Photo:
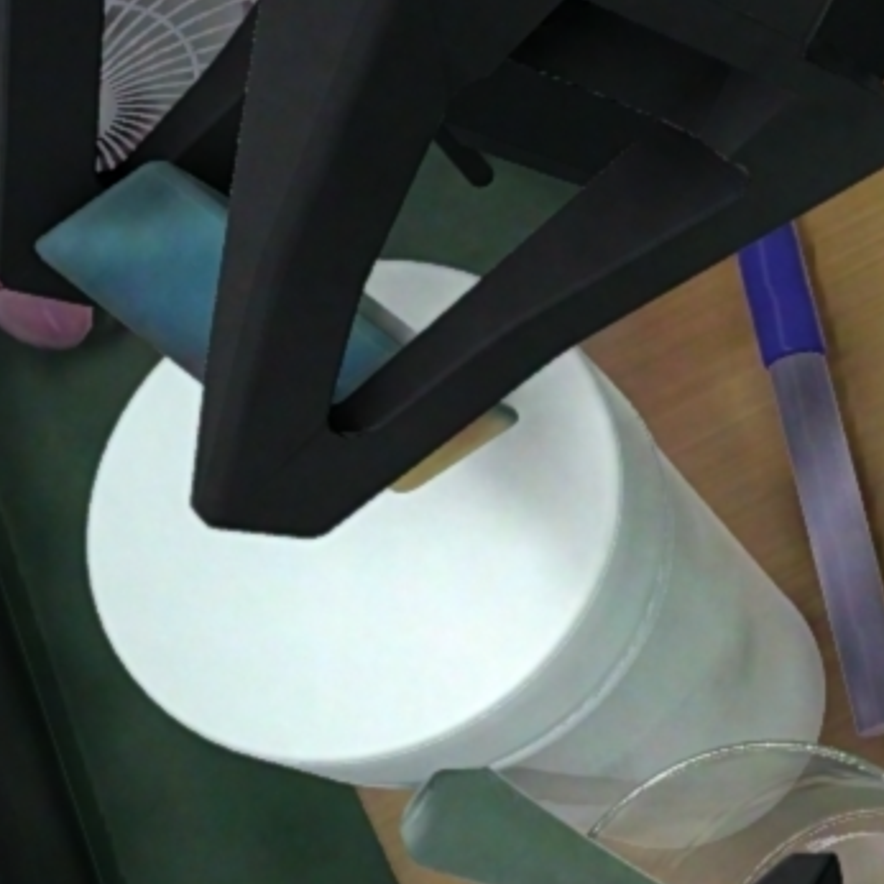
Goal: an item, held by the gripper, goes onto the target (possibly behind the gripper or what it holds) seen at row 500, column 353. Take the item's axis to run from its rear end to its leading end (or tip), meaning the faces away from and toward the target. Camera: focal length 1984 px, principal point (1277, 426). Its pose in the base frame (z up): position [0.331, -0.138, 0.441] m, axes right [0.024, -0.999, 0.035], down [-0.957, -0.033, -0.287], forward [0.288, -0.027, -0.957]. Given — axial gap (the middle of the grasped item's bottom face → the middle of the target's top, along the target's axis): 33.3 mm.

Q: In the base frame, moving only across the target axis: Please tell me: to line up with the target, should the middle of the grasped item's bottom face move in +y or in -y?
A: +y
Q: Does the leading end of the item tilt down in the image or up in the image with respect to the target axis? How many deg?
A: Up, 1°
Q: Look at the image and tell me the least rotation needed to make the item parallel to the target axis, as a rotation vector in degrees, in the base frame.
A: [9, 1, 0]
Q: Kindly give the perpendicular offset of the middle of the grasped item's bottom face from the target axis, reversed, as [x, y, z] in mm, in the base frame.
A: [-8.1, 11.9, 0.0]
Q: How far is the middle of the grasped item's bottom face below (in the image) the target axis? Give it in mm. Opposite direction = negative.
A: -8
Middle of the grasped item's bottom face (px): (350, 369)
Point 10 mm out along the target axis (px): (321, 481)
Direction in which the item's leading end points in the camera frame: [0.13, 0.27, 0.95]
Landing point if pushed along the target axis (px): (450, 446)
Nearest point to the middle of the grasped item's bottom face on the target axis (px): (238, 430)
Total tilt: 9°
